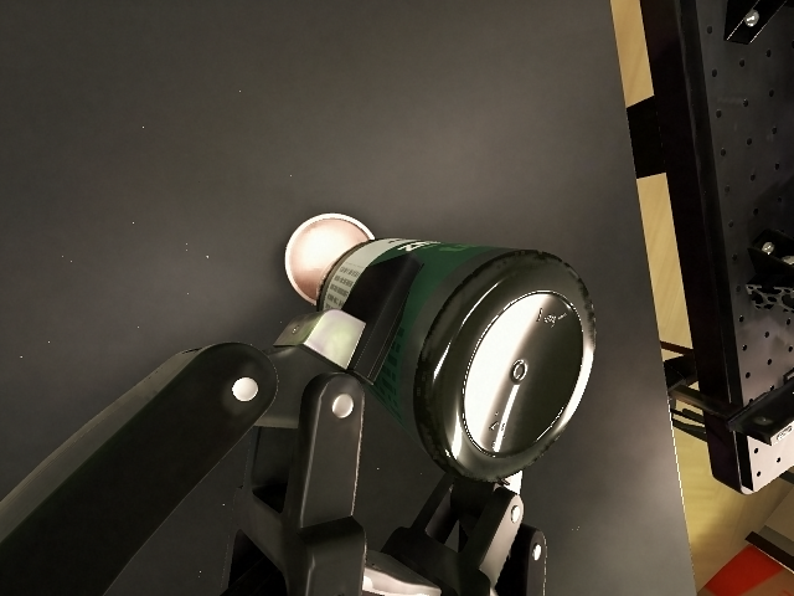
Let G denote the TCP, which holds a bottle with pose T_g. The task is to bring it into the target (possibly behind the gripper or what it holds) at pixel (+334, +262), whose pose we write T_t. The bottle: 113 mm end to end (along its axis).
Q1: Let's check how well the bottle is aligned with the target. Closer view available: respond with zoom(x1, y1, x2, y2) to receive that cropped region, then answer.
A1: zoom(230, 110, 560, 440)
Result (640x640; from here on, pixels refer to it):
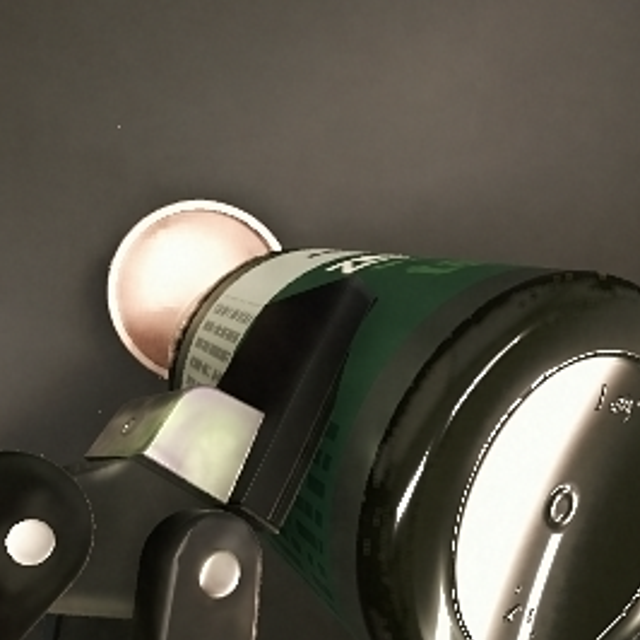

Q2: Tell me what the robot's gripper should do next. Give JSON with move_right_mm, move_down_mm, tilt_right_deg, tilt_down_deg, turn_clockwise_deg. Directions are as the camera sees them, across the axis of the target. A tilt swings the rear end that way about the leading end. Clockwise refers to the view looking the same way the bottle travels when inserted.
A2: {"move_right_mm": -11.9, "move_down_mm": -17.6, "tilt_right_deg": -15, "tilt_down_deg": -4, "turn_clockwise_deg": 0}

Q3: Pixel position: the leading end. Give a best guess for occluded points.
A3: (250, 357)

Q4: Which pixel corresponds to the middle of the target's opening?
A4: (204, 294)

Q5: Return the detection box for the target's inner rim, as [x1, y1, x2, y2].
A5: [115, 208, 287, 378]

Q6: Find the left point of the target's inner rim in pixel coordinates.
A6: (115, 295)

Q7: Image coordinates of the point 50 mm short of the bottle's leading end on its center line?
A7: (339, 400)

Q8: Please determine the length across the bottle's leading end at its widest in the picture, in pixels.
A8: 168 px

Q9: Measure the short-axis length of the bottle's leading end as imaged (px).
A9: 152 px

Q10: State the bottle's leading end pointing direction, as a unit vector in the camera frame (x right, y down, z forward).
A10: [-0.49, -0.19, 0.85]

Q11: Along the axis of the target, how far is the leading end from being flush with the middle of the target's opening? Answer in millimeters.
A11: Unclear when looking along the axis: about 3 to 23 mm. A side view would help.

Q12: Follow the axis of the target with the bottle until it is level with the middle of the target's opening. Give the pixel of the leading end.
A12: (246, 353)
